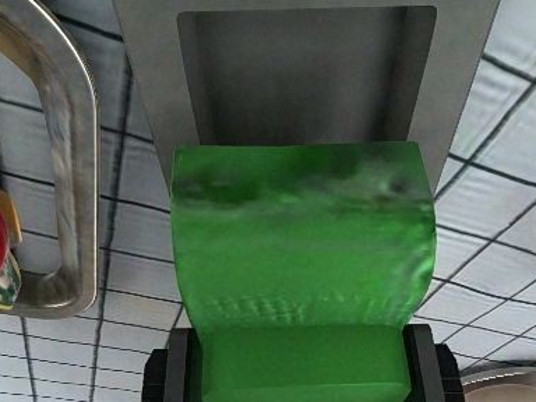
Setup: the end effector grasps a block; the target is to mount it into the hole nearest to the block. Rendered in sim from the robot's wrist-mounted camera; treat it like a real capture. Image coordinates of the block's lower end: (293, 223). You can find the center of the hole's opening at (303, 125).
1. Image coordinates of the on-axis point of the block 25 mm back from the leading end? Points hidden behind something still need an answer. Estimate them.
(296, 289)
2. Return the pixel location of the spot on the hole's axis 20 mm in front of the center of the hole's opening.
(306, 169)
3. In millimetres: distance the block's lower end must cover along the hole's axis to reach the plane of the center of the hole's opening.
24.8 mm
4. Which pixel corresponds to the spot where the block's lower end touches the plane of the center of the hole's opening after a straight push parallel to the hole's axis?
(291, 169)
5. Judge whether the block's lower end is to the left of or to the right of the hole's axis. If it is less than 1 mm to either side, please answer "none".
Left
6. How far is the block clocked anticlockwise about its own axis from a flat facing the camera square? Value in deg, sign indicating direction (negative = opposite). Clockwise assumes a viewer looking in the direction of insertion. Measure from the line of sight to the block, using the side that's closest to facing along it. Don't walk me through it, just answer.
-3.7
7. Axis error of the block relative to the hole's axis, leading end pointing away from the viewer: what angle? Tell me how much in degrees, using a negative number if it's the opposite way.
-2.5
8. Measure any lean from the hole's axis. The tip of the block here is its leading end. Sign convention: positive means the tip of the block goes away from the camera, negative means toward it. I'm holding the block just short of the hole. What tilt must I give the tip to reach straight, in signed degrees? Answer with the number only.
2.5
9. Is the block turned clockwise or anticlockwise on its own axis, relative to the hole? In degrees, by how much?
1.3° clockwise
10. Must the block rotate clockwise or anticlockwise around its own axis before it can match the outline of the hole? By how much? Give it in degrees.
1.3° anticlockwise
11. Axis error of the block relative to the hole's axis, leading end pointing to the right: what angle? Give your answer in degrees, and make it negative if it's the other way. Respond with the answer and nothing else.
-0.8
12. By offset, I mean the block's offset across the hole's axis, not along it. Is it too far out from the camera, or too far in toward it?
Too far out from the camera, 16.9 mm.
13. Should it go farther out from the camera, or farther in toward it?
Farther in toward the camera, 16.9 mm.
